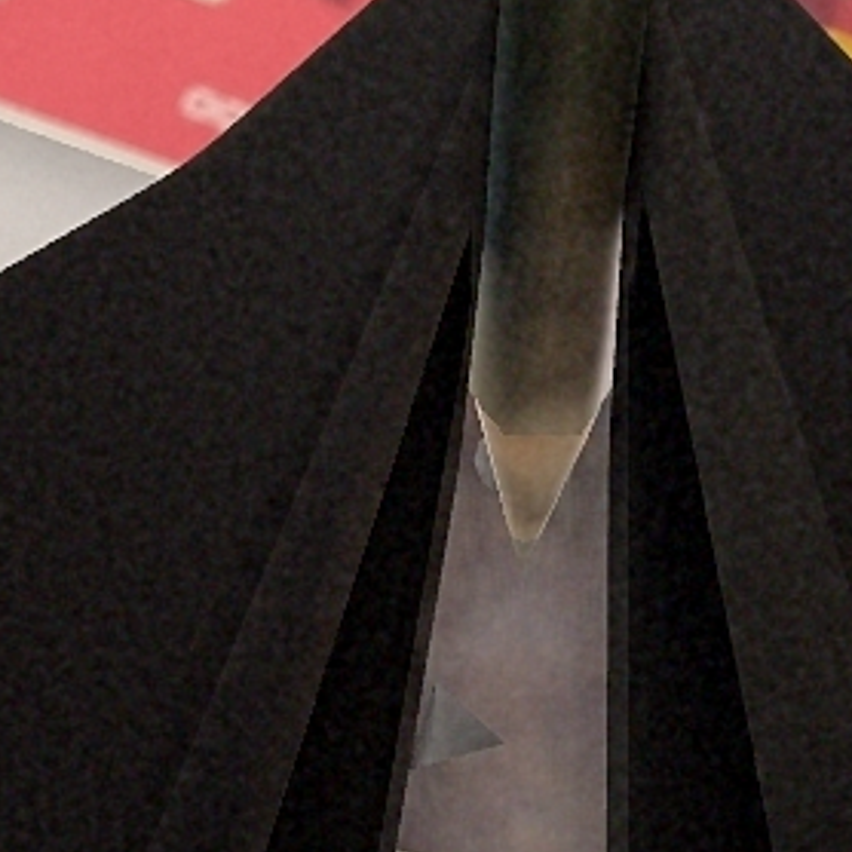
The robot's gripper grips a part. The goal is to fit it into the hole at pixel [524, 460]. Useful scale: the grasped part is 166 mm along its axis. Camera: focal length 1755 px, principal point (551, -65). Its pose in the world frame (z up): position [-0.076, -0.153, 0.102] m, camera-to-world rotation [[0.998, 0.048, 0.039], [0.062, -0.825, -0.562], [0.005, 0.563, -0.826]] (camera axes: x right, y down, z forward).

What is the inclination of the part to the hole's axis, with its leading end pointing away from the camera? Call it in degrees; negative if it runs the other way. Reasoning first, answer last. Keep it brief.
If it were straight, the part would be seen about 36° from end-on
It's seen about 38° from end-on
Its tail end leans 38 - 36 = 2° further from the camera, so its leading end points nearer to the camera
Final answer: -2
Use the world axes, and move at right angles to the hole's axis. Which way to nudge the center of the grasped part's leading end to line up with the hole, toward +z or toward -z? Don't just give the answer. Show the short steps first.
Move to the right ≈ -0.4 mm, along [1.00, 0.00, 0.06]
Move further from the camera ≈ 8.7 mm, along [0.06, 0.00, -1.00]
z: -0.4 × 0.06 + 8.7 × -1.0 = -8.7 mm
Final answer: -z
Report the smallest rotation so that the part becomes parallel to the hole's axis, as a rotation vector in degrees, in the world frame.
[2, 0, 0]
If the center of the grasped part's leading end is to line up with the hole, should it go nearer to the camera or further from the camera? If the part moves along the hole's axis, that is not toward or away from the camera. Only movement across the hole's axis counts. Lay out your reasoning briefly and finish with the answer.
Leading end at (521, 571), hole at (524, 460)
Gap along the axis ≈ 0.4 mm
Pushed straight in, it lands at (520, 575)
Its miss has a component of 115.3 px nearer to the camera
Scale that way ≈ 13.3 px/mm
Offset = 115.3 / 13.3 = 8.7 mm
Final answer: Further
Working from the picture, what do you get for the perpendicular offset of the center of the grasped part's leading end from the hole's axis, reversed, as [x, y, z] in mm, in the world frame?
[0.2, 0.0, -8.7]
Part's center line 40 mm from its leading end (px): (571, 34)
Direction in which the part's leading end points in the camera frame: [-0.07, 0.84, 0.53]
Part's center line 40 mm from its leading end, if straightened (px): (565, 52)
